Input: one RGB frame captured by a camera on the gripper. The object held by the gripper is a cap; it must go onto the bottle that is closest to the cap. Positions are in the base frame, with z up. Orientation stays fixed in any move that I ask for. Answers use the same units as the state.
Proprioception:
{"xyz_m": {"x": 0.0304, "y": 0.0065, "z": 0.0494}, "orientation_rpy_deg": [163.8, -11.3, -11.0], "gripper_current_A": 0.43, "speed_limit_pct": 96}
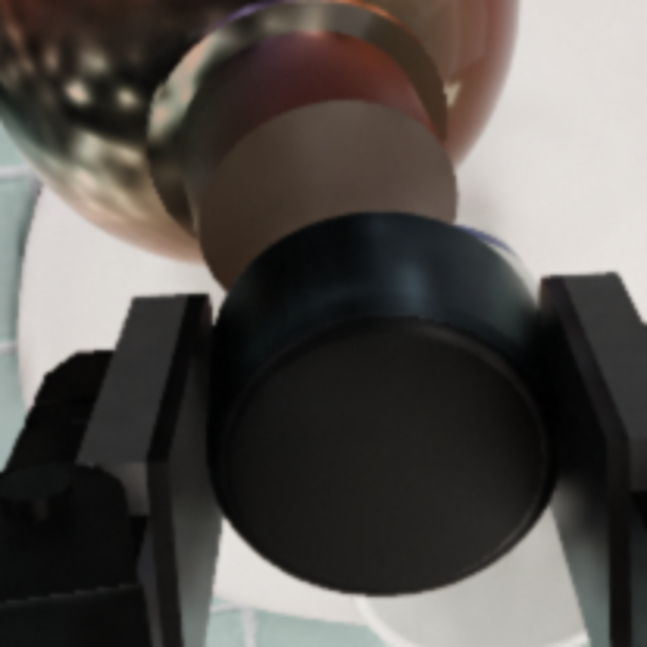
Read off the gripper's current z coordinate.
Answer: 0.0494

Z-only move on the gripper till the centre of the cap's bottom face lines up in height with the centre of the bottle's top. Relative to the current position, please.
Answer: {"x": 0.0000, "y": 0.0000, "z": -0.0101}
